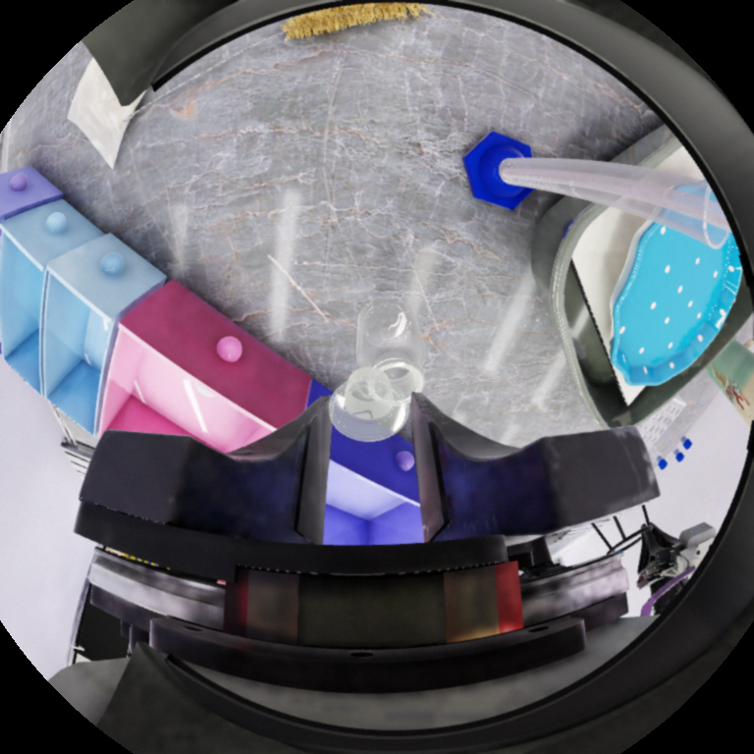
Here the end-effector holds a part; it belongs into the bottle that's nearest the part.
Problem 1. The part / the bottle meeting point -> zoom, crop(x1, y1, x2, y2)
crop(260, 290, 460, 490)
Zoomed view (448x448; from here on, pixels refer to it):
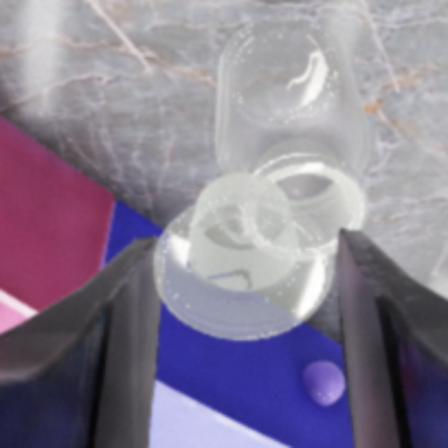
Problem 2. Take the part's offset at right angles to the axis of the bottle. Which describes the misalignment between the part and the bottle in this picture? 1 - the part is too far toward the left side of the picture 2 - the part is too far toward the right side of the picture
1
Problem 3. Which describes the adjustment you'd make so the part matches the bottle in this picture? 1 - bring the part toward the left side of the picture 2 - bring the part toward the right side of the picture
2
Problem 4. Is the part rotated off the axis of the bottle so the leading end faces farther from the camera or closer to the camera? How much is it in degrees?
4 degrees farther
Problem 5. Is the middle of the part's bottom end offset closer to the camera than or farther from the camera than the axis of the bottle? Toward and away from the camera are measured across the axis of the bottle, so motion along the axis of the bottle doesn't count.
Closer
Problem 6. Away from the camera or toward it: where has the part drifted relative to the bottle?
Toward it
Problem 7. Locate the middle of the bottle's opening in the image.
[304, 214]
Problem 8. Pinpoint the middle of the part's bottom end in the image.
[242, 213]
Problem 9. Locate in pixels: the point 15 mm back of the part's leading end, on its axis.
[243, 252]
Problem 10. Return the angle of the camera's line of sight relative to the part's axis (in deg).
34
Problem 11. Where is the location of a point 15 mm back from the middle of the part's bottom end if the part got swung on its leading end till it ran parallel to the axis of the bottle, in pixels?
[244, 255]
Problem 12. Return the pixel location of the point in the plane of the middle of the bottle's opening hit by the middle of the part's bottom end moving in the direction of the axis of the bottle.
[241, 188]
